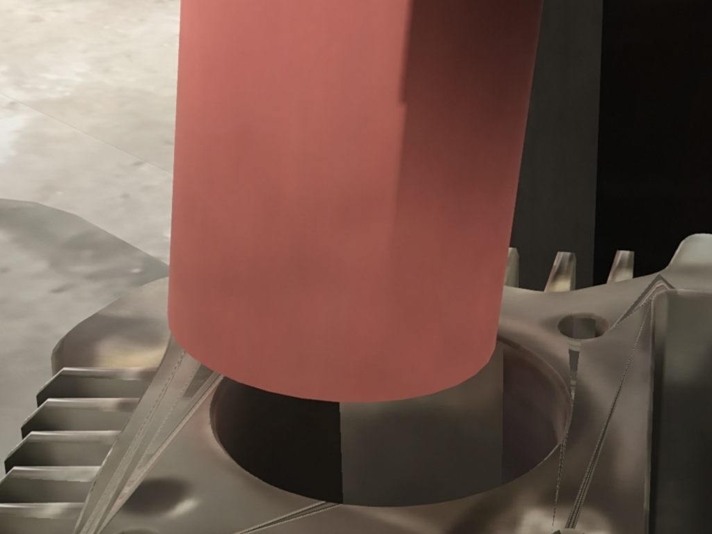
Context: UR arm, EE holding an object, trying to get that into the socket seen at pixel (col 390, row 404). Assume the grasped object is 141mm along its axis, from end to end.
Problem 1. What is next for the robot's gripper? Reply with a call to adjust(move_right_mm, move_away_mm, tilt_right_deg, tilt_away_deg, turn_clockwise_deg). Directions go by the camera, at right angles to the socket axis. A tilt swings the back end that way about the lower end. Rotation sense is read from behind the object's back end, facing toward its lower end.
adjust(7.7, -14.8, -6, -3, 0)
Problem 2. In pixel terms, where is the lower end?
[332, 324]
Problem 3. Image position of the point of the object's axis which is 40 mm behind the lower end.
[356, 52]
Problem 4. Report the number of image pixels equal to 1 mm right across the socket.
7.4
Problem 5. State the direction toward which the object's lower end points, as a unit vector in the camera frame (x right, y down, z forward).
[-0.09, 0.89, 0.44]
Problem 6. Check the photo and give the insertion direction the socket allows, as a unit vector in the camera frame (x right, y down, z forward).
[0.02, 0.87, 0.49]
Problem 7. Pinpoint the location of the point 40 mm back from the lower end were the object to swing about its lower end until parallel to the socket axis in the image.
[322, 57]
